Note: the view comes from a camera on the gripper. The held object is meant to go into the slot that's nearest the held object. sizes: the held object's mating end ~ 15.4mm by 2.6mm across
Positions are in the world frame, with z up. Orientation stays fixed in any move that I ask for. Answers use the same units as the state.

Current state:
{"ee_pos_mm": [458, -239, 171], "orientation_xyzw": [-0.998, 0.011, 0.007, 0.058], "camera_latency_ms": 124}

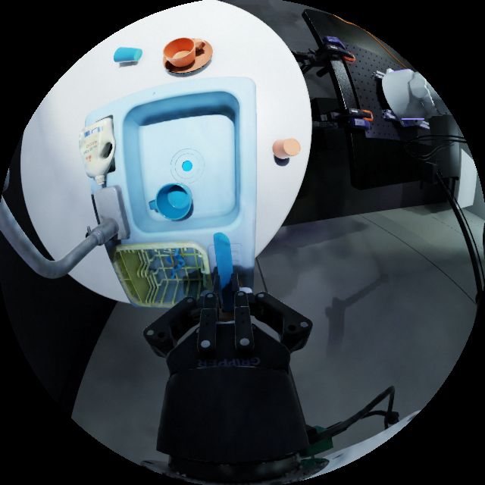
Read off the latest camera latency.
124 ms
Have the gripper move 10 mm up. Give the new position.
[458, -239, 181]
